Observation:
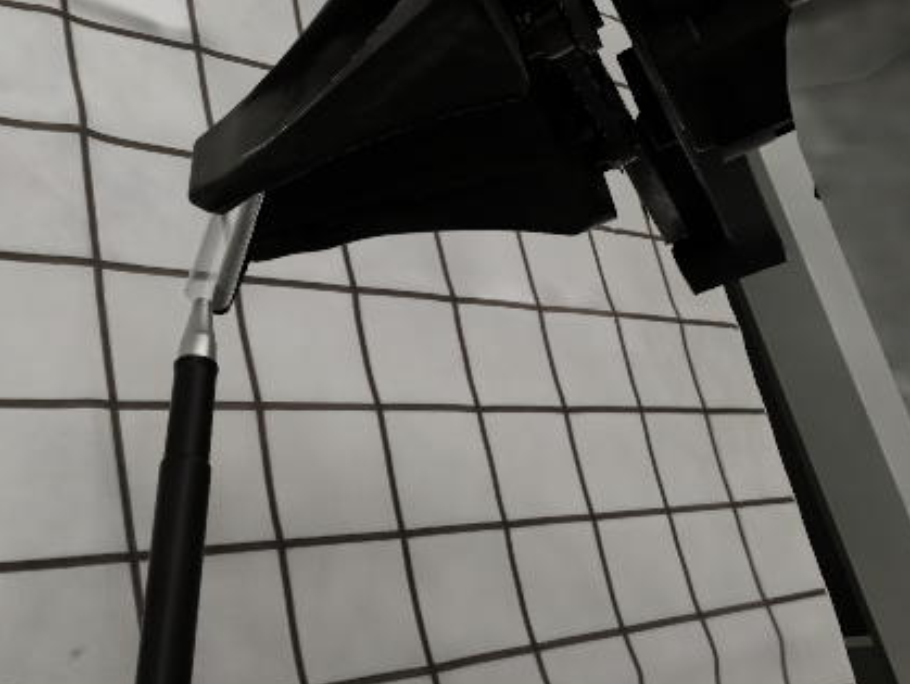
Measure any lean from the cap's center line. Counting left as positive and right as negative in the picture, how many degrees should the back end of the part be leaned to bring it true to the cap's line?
10°
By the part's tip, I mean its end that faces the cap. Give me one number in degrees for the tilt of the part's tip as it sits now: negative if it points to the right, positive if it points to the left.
+10°
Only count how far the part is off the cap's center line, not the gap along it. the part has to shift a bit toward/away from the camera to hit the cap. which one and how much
away, 3 mm
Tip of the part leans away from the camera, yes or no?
Yes
